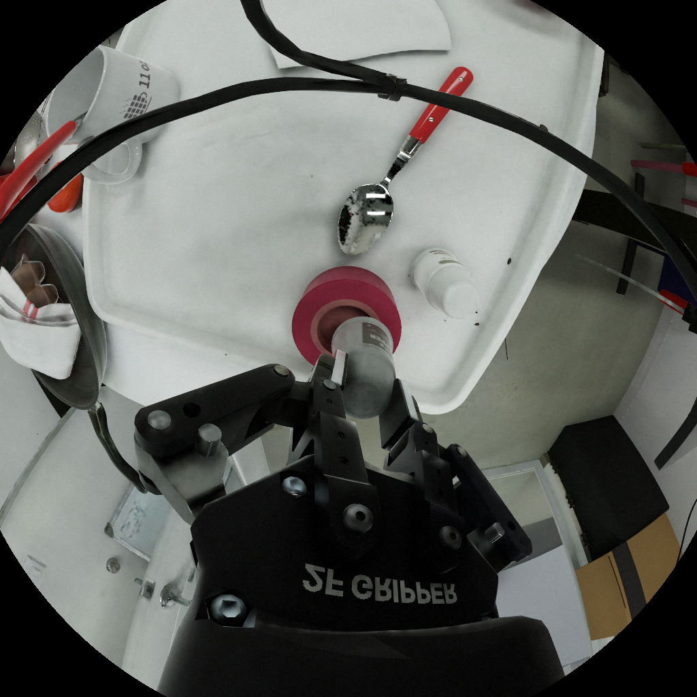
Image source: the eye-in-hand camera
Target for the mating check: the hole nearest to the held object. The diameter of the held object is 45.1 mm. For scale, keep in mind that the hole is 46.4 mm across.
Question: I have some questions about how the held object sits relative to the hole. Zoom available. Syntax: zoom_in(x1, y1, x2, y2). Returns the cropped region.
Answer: zoom_in(260, 230, 490, 460)
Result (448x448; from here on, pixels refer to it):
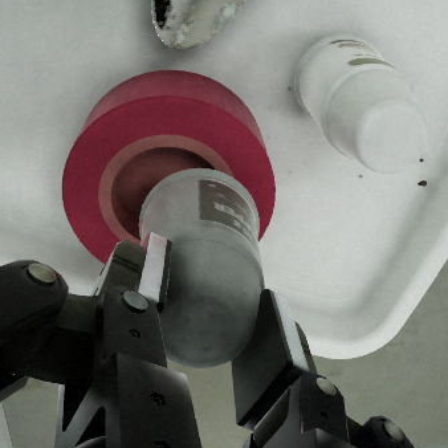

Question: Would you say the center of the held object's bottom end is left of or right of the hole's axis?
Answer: Right

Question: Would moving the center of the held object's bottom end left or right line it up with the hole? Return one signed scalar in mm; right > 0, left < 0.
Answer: -12

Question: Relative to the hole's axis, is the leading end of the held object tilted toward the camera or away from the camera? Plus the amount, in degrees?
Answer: 10.0° away

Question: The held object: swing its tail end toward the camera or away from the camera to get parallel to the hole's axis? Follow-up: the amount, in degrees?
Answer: 10.0° away

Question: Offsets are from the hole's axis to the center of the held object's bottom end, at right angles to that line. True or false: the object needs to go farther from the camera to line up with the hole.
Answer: False

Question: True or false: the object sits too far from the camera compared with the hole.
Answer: True
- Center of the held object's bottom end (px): (199, 225)
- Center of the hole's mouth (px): (167, 199)
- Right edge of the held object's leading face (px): (258, 226)
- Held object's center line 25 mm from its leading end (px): (199, 252)
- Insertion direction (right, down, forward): [0.03, -0.53, 0.85]
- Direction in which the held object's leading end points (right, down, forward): [0.04, -0.38, 0.93]
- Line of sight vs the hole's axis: 29.0°
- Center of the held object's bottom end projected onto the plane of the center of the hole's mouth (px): (198, 203)
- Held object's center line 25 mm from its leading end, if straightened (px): (200, 264)
